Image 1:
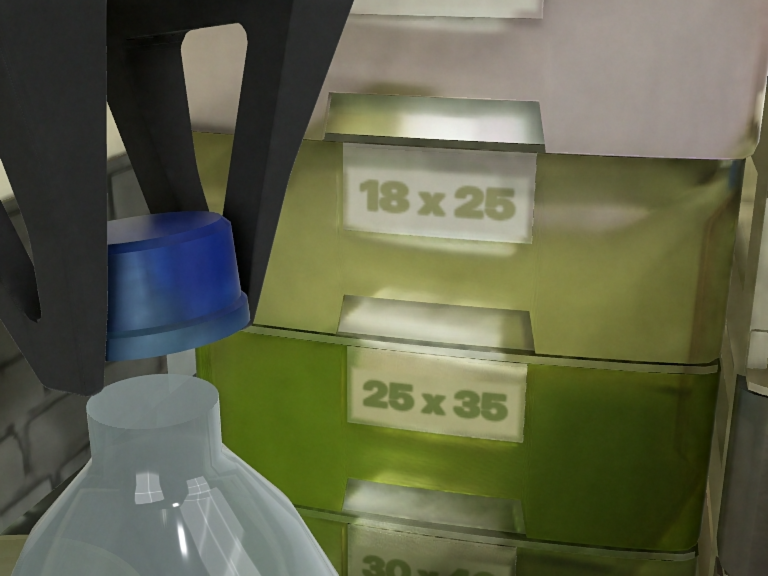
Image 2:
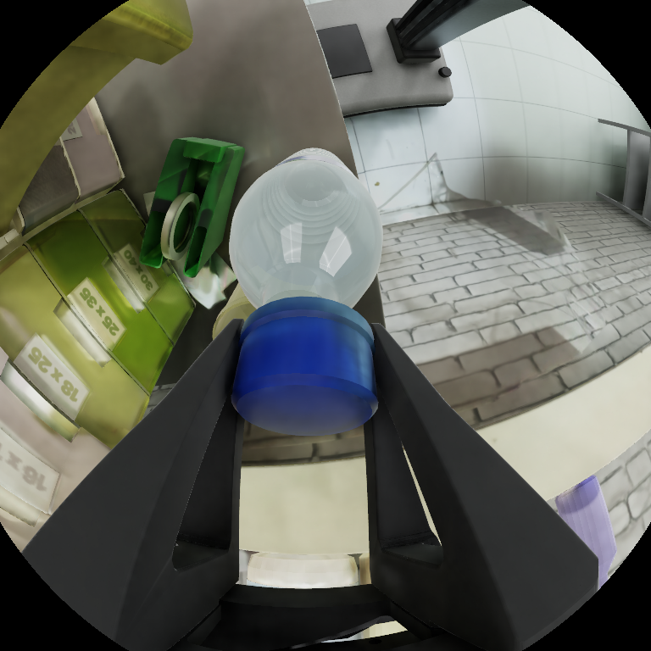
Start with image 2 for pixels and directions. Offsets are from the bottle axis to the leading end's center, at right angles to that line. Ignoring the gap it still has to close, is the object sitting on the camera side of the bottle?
Yes
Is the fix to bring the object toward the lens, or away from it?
Away from the lens, 6.9 mm.
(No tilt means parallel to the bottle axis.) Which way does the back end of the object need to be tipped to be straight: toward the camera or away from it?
The back end needs to be tipped toward the camera.
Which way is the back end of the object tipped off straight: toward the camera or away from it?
The back end is tipped away from the camera.
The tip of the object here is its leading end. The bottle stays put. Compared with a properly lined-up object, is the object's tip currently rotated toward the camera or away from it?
The tip is rotated 8° toward the camera.
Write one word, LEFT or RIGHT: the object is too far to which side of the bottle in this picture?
RIGHT
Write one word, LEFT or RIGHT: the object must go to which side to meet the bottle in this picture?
LEFT
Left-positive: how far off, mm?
-3.1 mm
